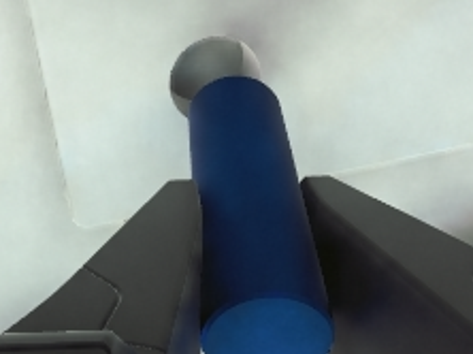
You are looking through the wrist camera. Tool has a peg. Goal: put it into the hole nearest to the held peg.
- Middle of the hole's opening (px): (215, 81)
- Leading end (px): (234, 113)
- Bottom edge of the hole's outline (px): (214, 124)
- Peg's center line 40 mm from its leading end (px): (260, 284)
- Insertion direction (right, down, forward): [-0.17, -0.35, 0.92]
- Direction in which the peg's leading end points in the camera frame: [-0.02, -0.54, 0.84]
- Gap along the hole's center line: 13 mm
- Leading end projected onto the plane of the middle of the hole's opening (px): (218, 90)
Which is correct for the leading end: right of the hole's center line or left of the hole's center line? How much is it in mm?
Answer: Right, 1 mm
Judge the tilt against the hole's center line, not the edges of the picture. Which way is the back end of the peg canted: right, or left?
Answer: It's canted left.
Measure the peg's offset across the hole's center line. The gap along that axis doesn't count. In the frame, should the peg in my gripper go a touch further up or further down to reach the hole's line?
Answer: up
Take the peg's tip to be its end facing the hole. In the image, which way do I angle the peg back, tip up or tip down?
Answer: Tip down
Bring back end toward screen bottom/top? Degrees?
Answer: Toward screen top, 12°
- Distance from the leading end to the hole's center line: 2 mm
